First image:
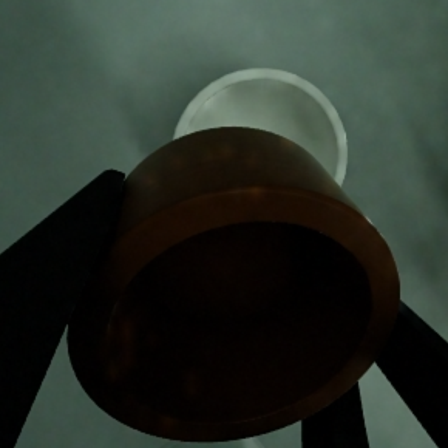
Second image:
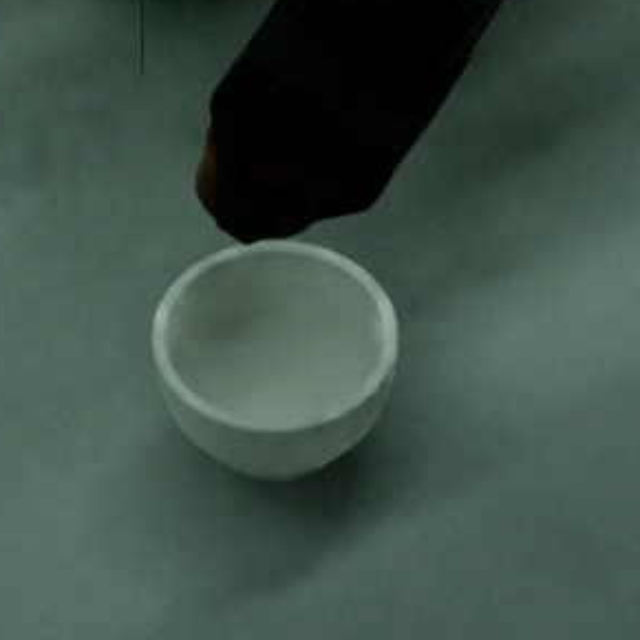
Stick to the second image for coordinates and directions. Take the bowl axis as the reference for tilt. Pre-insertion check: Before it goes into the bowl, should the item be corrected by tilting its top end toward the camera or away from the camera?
Its top end should be tilted 3.2° toward the camera.
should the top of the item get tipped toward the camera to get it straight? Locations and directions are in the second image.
yes
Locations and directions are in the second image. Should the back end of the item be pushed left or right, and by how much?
Left, 12.6°
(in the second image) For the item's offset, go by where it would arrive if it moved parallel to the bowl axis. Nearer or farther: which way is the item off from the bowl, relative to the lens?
Nearer
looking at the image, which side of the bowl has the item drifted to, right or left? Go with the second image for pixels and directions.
left
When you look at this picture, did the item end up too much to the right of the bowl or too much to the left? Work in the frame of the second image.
left
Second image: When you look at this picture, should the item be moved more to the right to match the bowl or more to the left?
right
